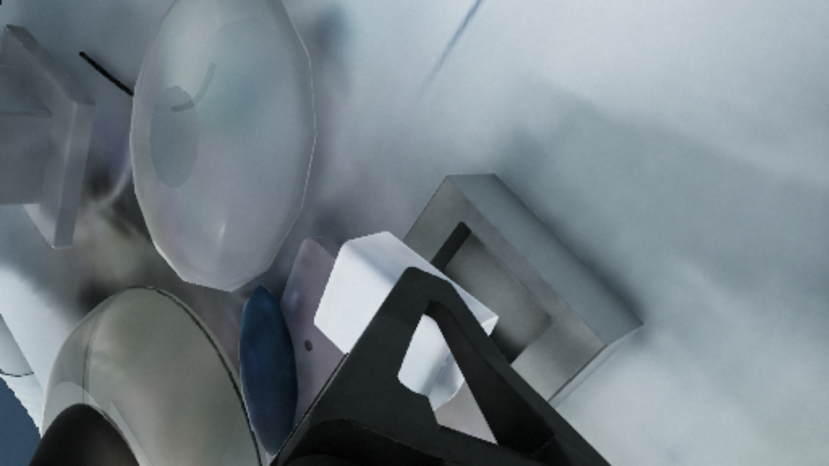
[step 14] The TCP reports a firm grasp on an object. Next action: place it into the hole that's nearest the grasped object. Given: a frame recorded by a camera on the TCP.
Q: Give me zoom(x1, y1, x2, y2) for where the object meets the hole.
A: zoom(280, 110, 590, 420)
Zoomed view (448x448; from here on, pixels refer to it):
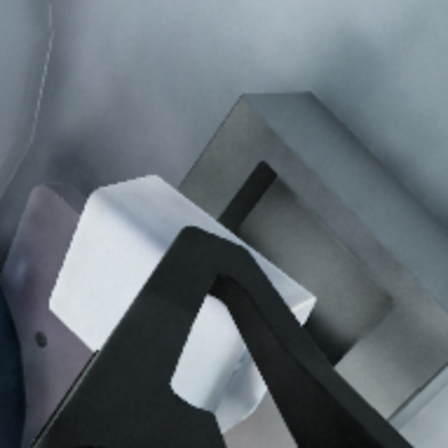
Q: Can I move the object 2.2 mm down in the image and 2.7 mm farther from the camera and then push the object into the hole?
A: No. That move goes the wrong way. Swing the object's back end 5° up in the image, pivoting on its leading end. Roll it 10° clockwise, as seen from its back end. Move the object 2.2 mm down in the image and 2.7 mm closer to the camera. Then slide it straight in.
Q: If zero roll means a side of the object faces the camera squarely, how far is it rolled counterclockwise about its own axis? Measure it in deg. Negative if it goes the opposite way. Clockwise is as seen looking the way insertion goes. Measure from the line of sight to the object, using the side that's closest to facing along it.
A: 32
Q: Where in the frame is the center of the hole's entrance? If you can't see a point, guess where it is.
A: (285, 275)
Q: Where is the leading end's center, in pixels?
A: (206, 289)
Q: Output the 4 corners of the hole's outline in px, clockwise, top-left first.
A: (263, 157), (396, 300), (308, 394), (192, 253)
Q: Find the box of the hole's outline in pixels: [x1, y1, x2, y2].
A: [192, 157, 396, 394]
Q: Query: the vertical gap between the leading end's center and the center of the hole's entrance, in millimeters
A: 26.2 mm
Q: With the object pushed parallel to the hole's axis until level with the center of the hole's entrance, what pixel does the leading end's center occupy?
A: (274, 269)
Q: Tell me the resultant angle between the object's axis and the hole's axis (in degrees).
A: 5°
